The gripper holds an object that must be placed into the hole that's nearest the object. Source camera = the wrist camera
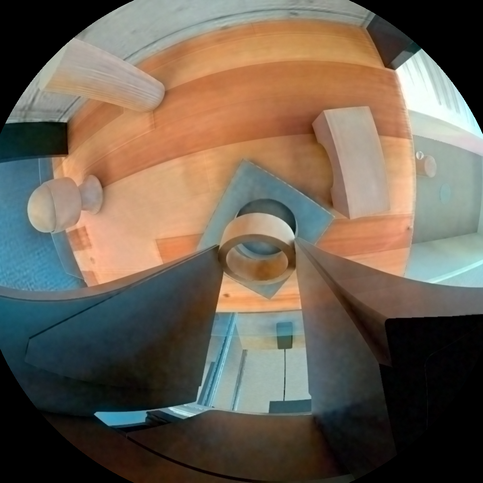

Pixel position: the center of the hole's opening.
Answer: (264, 231)
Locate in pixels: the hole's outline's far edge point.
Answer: (260, 260)
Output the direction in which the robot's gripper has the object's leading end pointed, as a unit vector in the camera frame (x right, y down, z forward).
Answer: [0.13, -0.70, 0.70]
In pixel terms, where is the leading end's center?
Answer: (258, 242)
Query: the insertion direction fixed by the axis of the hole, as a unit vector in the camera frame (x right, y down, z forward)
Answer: [0.16, -0.36, 0.92]
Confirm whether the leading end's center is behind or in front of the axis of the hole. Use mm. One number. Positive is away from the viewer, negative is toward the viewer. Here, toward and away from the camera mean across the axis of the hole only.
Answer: 2.3
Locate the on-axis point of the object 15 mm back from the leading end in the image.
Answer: (256, 263)
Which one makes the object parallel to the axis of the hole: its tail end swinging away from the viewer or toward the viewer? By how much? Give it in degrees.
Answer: toward, 22.9°
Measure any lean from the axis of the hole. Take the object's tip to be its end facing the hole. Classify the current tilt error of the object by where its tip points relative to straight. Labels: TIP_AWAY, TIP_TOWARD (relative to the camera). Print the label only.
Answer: TIP_TOWARD
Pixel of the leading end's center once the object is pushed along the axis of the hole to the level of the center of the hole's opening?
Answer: (260, 234)
